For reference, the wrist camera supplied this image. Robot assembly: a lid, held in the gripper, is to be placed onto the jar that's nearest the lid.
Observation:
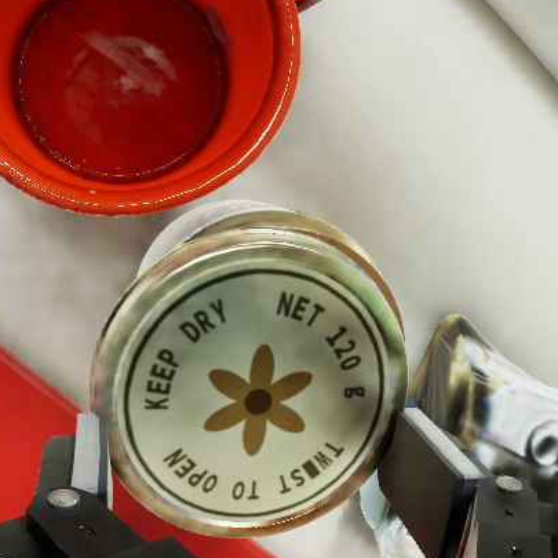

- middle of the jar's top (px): (282, 362)
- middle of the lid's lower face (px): (251, 387)
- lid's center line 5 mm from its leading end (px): (255, 396)
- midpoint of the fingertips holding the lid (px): (243, 438)
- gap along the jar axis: 16.6 mm
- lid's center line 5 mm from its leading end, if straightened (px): (254, 394)
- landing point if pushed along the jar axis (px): (240, 368)
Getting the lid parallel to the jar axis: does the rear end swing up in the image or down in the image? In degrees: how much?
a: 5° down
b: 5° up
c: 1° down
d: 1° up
b
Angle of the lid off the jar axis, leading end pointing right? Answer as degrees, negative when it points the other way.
-2
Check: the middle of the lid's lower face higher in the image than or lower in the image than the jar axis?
lower
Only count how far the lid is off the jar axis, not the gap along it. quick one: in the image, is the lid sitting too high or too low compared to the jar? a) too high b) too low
b
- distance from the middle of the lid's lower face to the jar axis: 10.9 mm
